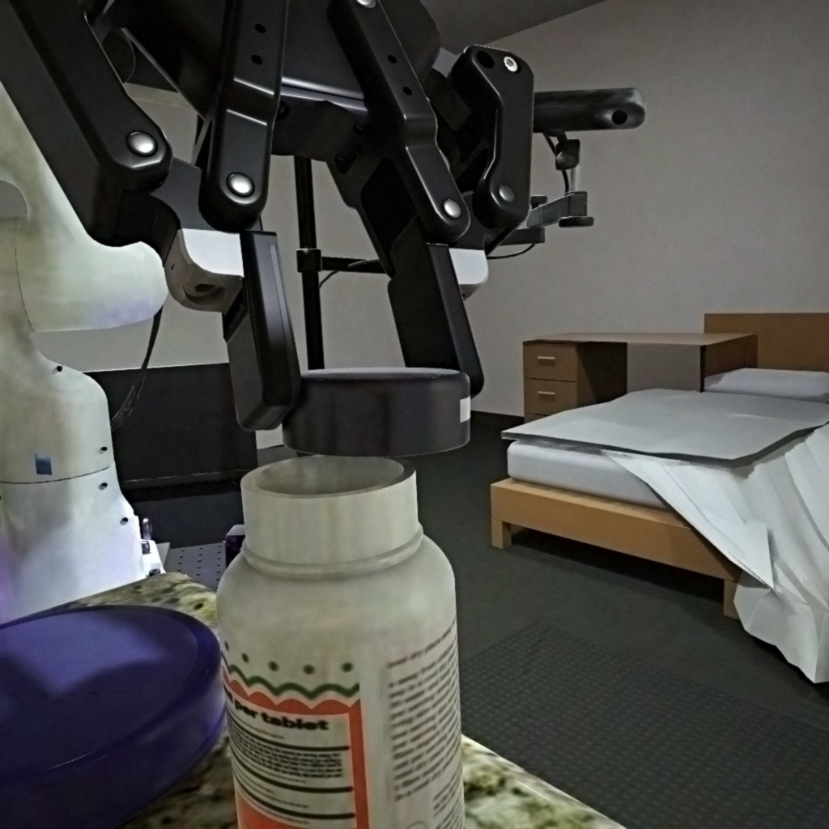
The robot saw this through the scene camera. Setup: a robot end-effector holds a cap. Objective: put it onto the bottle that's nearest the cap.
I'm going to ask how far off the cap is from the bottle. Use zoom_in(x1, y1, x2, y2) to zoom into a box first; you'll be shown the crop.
zoom_in(110, 120, 620, 630)
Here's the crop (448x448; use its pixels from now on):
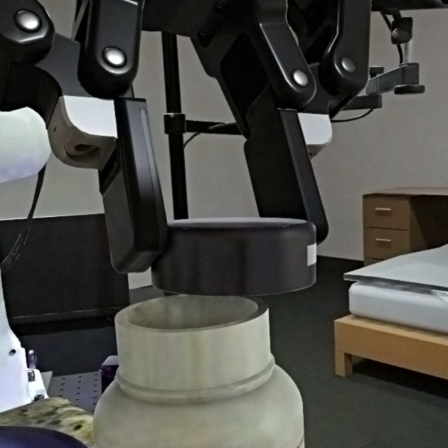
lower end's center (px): (234, 282)
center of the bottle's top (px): (192, 310)
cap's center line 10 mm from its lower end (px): (233, 241)
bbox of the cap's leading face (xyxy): [151, 270, 315, 297]
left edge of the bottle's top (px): (114, 315)
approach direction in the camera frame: [0.05, 0.98, 0.18]
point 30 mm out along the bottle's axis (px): (183, 182)
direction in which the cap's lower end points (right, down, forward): [0.01, 0.99, 0.12]
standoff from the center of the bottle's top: 4.9 mm
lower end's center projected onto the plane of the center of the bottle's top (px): (235, 301)
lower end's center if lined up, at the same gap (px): (190, 290)
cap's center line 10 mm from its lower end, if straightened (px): (231, 241)

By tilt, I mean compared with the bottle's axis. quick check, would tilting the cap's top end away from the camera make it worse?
yes

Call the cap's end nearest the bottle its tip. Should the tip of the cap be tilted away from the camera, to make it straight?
Yes

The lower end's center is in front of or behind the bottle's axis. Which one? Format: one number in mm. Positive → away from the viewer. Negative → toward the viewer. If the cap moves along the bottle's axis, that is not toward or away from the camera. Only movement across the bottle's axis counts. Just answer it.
5.5

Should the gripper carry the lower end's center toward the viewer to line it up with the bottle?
yes

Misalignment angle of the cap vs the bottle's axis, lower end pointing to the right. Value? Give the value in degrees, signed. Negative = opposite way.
-2.6
